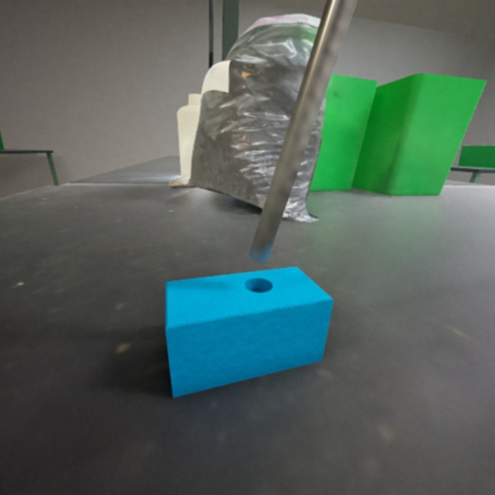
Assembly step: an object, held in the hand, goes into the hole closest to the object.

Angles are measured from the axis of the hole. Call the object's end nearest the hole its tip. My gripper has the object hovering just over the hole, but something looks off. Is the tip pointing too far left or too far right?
Too far left.

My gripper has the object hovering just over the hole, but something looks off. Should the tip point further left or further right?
Further right.

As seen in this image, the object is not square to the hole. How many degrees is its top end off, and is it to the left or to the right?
13 degrees, to the right

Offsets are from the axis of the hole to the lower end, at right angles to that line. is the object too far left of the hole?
yes

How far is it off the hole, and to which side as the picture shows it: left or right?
1 mm to the left

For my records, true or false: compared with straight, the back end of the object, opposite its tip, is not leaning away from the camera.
True

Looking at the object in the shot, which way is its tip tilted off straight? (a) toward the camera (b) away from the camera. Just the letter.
b

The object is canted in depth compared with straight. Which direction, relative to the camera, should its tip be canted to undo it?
Toward the camera

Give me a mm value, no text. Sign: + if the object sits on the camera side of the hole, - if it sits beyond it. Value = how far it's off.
2

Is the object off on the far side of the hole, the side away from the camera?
No
